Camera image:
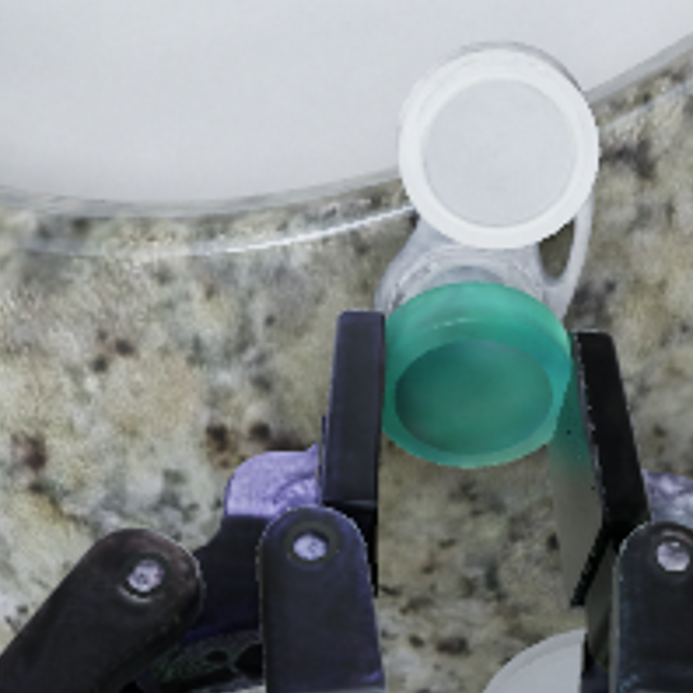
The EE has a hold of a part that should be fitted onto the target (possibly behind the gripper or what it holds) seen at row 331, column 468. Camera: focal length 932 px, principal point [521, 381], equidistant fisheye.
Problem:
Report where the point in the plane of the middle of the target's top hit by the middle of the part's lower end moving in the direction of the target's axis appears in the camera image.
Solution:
[468, 331]
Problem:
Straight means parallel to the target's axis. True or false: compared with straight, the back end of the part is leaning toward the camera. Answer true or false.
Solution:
false
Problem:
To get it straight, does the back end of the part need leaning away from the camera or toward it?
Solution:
Toward the camera
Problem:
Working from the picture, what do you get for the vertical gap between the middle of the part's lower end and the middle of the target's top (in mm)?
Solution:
11.2 mm
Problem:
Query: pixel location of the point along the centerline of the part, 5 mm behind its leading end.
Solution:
[472, 381]
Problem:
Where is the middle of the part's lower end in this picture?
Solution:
[471, 359]
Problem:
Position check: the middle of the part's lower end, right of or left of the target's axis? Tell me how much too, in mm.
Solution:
0.0 mm
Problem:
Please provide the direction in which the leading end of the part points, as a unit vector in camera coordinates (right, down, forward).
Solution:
[-0.08, -0.68, 0.73]
